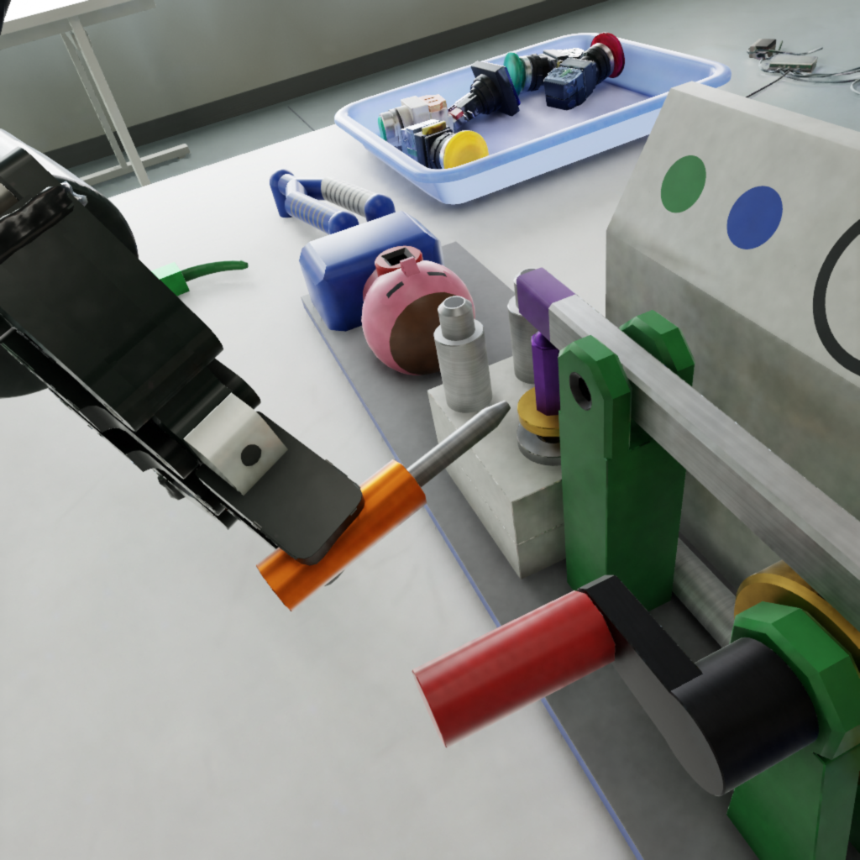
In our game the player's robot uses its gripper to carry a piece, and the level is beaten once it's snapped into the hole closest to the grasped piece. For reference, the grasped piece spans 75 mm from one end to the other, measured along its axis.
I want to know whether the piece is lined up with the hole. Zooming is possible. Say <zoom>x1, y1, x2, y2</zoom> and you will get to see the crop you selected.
<zoom>340, 310, 610, 580</zoom>
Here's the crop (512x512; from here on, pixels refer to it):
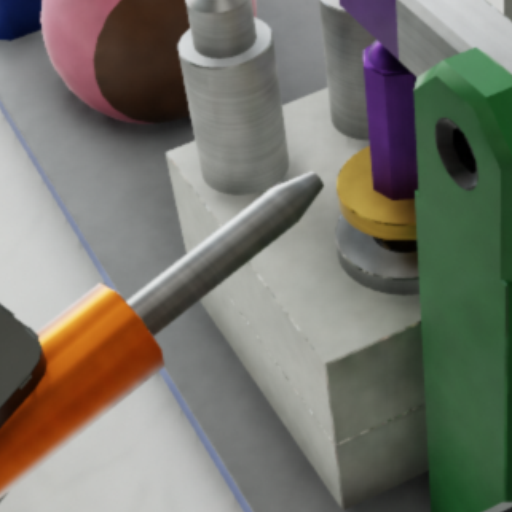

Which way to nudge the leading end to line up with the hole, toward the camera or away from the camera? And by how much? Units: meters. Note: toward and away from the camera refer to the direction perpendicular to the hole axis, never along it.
Toward, 0.0093 m

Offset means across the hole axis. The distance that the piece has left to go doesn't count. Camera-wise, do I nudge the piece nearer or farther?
nearer

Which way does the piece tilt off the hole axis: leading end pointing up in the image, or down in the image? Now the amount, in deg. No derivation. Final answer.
Up, 15 degrees

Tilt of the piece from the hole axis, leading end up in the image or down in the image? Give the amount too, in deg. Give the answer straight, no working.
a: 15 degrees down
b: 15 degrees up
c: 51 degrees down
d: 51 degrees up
b

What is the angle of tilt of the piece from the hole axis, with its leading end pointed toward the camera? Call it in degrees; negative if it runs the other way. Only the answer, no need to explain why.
-4

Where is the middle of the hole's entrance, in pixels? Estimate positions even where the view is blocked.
(456,154)

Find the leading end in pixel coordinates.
(316,179)

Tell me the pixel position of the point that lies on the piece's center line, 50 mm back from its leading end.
(31,403)

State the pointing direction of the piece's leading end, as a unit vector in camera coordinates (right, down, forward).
[0.77, -0.59, 0.25]

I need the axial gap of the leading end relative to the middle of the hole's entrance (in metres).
0.0165 m

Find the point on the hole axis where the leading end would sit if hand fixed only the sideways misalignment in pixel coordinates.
(348,198)

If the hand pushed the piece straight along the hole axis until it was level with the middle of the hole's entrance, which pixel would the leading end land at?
(420,137)

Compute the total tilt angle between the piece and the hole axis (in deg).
15 degrees
